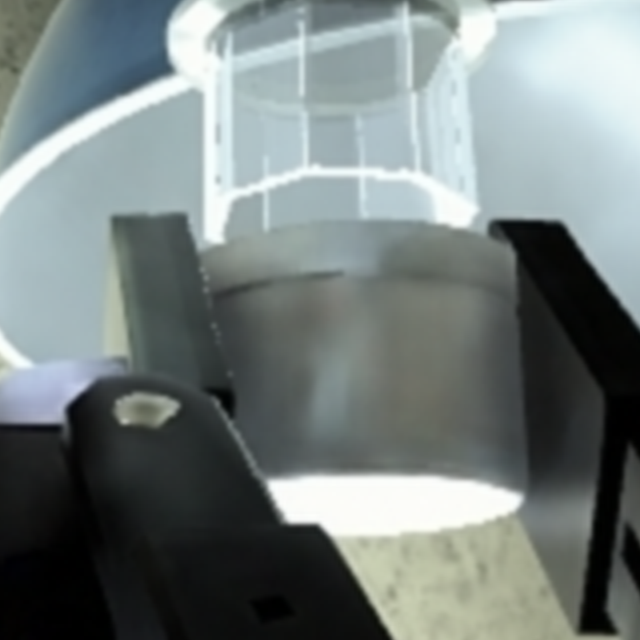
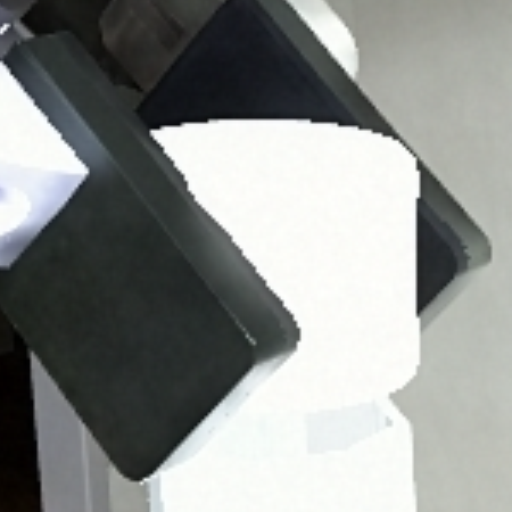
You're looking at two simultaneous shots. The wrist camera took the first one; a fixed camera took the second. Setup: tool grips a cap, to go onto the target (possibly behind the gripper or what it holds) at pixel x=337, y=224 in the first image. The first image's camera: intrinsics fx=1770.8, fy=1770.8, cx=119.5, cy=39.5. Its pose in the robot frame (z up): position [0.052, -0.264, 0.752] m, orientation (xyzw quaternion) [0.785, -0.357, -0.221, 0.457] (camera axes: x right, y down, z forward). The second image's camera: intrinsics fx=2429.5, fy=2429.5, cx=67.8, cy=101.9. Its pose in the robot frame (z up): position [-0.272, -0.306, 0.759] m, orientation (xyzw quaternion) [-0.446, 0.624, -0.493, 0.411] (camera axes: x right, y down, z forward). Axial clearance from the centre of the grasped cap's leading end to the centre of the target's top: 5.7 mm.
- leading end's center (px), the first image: (344, 273)
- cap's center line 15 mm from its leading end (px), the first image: (353, 433)
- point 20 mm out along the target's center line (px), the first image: (346, 429)
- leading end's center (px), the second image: (255, 363)
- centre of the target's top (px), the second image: (274, 421)
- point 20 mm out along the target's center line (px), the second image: (262, 223)
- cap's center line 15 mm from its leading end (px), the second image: (256, 214)
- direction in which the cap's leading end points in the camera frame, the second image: [0.00, 0.98, 0.19]
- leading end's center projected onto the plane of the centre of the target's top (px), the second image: (258, 419)
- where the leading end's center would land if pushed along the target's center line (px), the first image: (341, 216)
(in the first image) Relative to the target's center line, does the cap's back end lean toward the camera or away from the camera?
away
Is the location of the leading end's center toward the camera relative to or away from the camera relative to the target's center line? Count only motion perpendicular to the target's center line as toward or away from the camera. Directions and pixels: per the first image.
toward
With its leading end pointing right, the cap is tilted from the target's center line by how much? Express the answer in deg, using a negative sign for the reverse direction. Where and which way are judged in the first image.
-1
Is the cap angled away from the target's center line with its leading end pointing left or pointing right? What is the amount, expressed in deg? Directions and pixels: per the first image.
1° left
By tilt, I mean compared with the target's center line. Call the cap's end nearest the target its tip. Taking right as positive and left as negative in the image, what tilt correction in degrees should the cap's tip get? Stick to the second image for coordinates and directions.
4°
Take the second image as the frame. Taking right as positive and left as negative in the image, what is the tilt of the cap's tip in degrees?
-4°
